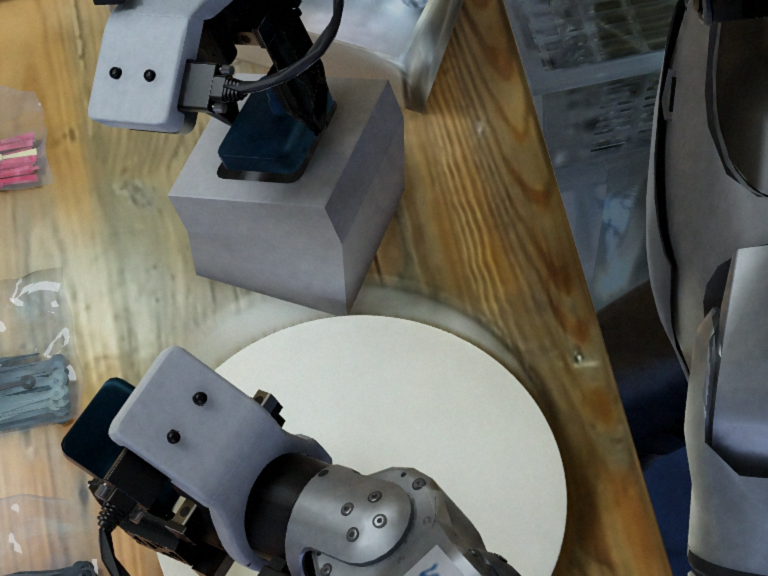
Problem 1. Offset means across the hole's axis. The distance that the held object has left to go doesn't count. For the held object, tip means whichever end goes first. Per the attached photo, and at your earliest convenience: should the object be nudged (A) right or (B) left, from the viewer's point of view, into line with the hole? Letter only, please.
B

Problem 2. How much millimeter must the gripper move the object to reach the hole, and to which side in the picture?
2.3 mm to the left
